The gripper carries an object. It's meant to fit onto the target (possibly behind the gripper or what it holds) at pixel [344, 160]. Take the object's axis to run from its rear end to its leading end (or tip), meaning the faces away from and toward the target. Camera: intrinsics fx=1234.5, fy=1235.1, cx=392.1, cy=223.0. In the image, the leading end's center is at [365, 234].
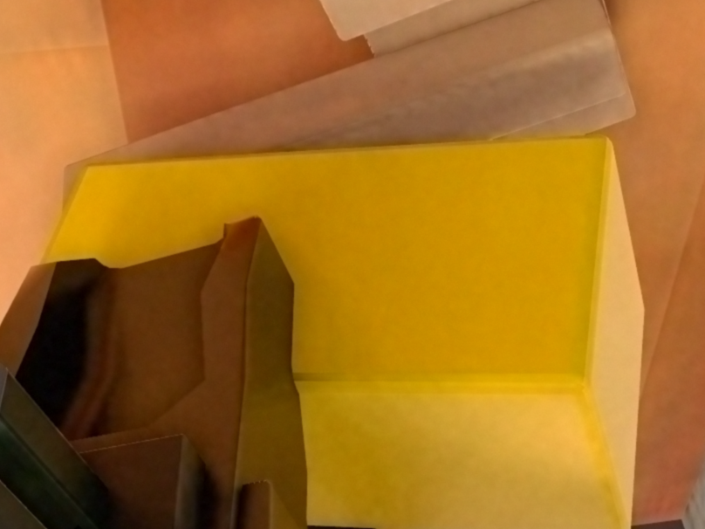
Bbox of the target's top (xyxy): [59, 30, 631, 276]
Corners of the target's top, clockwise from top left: [59, 222], [615, 30], [631, 98], [103, 276]
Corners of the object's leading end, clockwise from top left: [79, 159], [611, 127], [646, 308], [181, 314]
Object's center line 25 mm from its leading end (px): [318, 426]
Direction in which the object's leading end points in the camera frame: [0.18, -0.77, 0.62]
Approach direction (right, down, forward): [-0.15, -0.73, 0.67]
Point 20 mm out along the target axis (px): [367, 288]
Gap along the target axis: 12.1 mm
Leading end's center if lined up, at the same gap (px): [358, 235]
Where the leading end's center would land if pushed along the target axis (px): [351, 160]

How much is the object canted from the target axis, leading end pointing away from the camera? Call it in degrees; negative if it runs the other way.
-2

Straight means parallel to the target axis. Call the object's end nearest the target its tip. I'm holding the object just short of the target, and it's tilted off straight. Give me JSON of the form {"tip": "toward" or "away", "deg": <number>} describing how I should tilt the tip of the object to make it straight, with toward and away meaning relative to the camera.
{"tip": "away", "deg": 2}

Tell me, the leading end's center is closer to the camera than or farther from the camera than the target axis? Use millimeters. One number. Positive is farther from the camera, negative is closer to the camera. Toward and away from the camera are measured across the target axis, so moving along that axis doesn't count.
0.1

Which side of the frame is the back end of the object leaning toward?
Left

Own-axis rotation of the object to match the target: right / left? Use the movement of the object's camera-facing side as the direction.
Left

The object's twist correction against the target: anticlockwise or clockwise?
The twist correction is anticlockwise.
